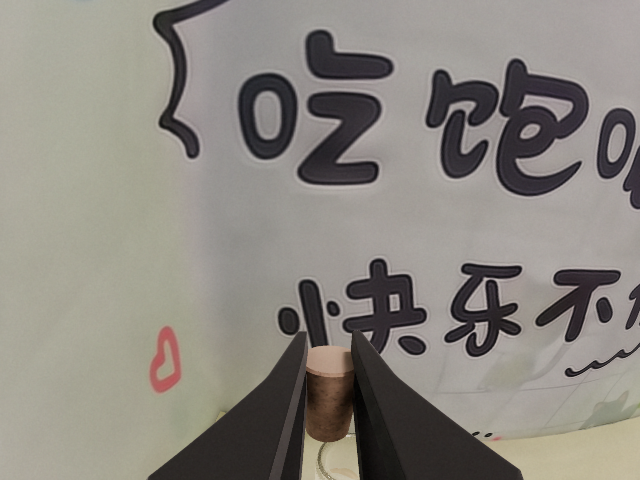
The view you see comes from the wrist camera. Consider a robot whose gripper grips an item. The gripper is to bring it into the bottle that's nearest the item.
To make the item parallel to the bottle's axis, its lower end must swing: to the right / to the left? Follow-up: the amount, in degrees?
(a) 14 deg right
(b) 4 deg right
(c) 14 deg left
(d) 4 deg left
d
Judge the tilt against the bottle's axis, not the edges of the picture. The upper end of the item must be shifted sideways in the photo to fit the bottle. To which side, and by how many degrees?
Right, 4°
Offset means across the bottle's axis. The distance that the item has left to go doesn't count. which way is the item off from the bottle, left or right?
left
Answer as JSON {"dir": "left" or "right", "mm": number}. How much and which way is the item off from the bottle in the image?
{"dir": "left", "mm": 11}
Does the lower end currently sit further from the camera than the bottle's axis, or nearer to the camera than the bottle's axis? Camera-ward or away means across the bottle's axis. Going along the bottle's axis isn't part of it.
further
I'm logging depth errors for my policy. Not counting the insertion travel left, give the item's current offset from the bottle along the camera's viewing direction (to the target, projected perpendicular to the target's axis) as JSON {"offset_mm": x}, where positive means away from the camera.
{"offset_mm": 3}
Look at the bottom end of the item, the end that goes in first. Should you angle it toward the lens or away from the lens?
away
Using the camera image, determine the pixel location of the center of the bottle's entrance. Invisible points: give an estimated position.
(349, 457)
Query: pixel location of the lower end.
(327, 430)
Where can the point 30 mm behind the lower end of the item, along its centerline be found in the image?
(330, 366)
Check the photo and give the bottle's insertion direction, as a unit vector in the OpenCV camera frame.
[-0.03, 0.88, 0.48]
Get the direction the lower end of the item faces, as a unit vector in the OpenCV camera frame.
[-0.03, 0.99, 0.11]
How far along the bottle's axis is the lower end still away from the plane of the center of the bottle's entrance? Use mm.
19 mm
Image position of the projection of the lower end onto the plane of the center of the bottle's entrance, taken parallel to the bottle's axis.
(325, 448)
